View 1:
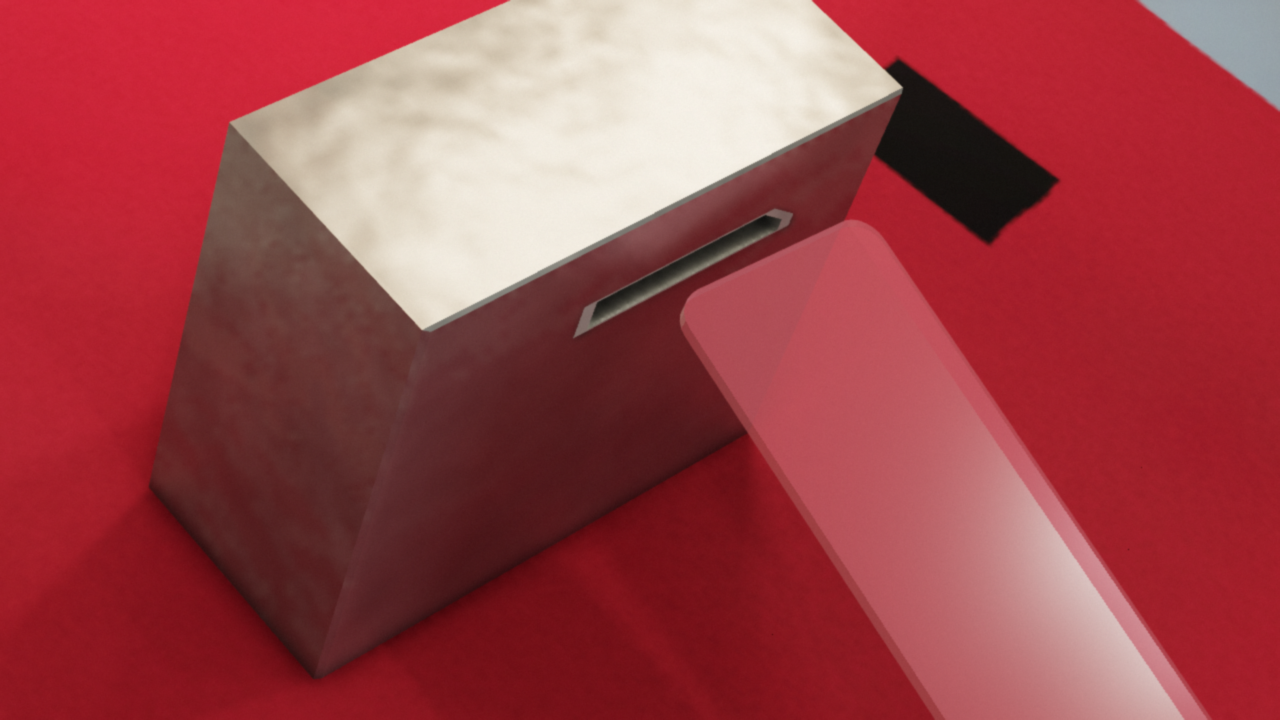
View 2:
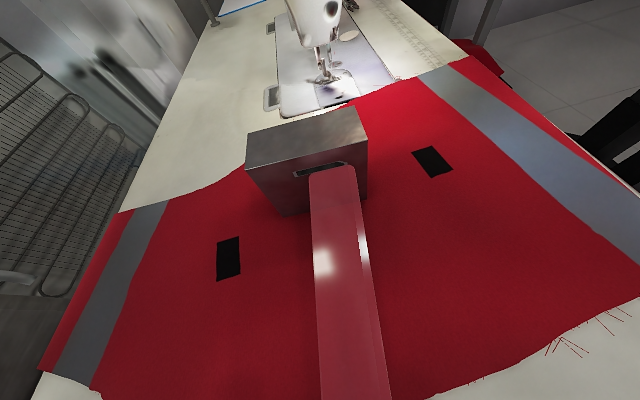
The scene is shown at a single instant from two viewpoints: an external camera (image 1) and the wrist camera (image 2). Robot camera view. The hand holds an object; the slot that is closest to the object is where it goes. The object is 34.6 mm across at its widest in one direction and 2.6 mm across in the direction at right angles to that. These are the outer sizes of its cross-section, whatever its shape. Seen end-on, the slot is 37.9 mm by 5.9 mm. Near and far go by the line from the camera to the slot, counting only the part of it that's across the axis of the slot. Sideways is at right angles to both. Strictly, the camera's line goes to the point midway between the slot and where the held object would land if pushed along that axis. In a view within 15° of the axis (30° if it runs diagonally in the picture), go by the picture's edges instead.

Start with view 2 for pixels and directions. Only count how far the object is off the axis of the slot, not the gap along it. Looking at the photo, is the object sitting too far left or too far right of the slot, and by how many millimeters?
Too far right, 8 mm
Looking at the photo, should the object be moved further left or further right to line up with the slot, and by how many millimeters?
Further left, 8 mm
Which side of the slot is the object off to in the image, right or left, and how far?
Right, 8 mm
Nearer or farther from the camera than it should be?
nearer
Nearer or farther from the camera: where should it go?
farther
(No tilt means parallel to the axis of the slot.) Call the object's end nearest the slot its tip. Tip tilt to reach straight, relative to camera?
10° away from the camera.
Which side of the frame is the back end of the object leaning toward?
Left
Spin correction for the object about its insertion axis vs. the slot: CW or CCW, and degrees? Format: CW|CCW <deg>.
CW 9
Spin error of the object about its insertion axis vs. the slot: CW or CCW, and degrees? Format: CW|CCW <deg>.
CCW 9
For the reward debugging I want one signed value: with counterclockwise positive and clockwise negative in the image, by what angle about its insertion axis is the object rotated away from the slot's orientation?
9°
